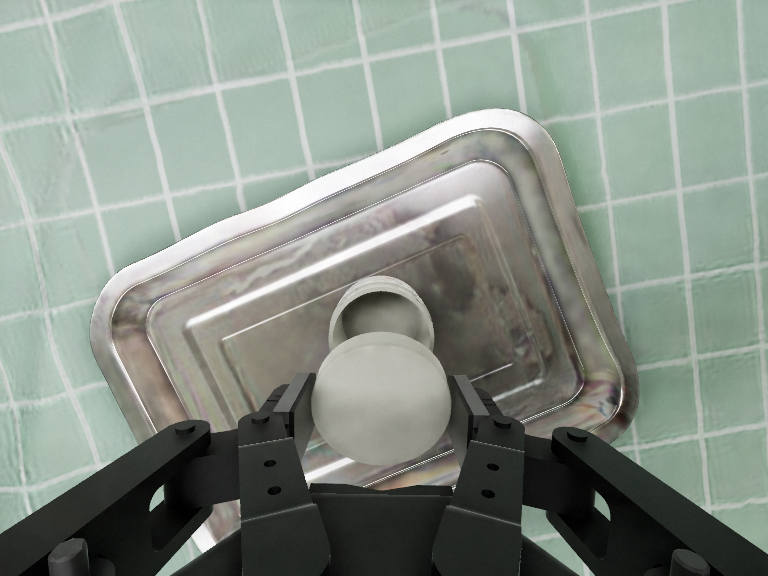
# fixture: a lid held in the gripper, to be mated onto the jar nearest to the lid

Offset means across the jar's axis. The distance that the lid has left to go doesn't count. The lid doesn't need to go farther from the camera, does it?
No, it doesn't.
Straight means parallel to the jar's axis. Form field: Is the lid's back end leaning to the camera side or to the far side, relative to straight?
The back end leans 11° to the far side.
